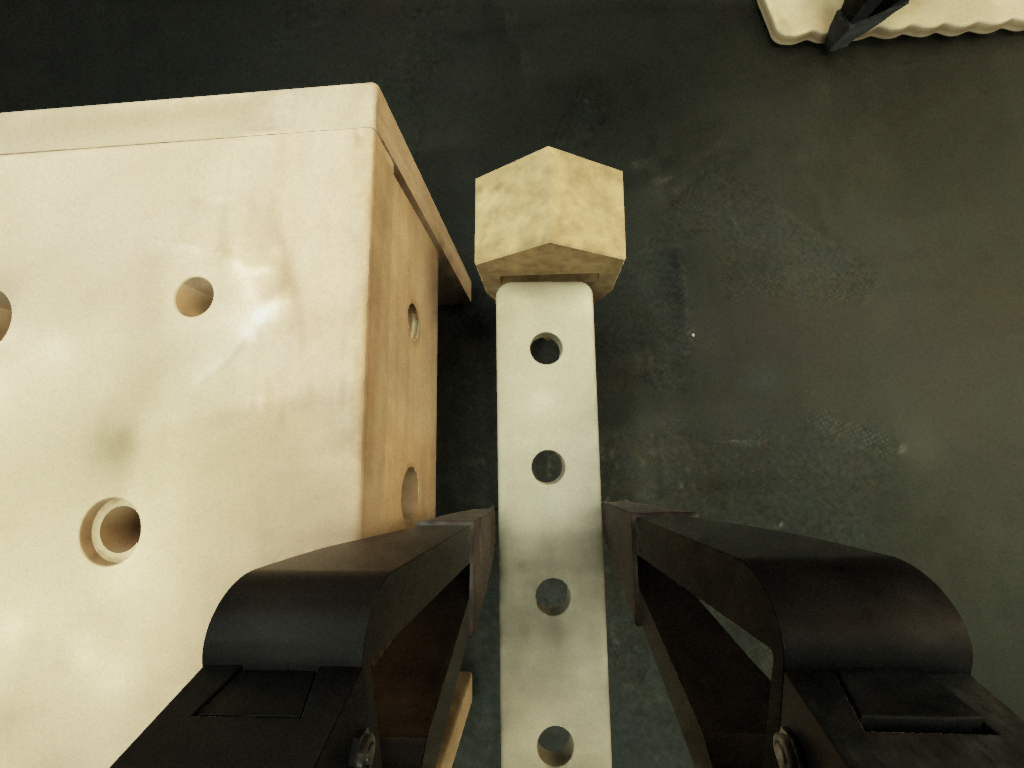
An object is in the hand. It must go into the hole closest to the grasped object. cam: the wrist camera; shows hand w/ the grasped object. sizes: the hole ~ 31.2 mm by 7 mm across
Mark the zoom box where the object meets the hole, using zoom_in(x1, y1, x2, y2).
zoom_in(330, 120, 860, 650)
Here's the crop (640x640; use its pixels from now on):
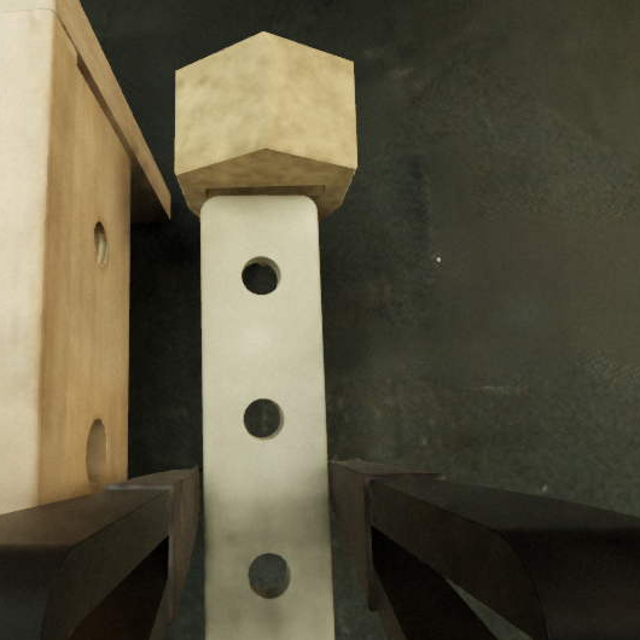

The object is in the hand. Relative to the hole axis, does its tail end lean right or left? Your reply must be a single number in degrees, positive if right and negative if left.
0.8

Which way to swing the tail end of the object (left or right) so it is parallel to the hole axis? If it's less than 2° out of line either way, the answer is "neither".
neither

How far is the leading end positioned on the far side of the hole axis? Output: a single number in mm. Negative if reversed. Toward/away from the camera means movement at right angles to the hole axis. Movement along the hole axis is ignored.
0

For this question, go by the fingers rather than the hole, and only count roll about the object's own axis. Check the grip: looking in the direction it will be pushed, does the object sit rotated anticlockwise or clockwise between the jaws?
It sits rotated clockwise between the jaws.

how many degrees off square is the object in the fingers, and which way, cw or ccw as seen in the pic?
6.0° cw

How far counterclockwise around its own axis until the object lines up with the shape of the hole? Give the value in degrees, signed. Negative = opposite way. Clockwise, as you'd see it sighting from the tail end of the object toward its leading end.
6.3

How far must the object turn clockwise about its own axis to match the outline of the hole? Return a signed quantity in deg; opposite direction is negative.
-6.3
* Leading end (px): (258, 197)
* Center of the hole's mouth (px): (264, 191)
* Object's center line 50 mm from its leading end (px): (263, 388)
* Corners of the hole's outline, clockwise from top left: (204, 188), (326, 184), (322, 194), (207, 198)
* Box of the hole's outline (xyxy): [204, 184, 326, 198]
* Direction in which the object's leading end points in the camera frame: [-0.01, -0.99, 0.14]
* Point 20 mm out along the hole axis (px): (265, 265)
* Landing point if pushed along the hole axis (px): (258, 192)
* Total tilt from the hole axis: 0.9°
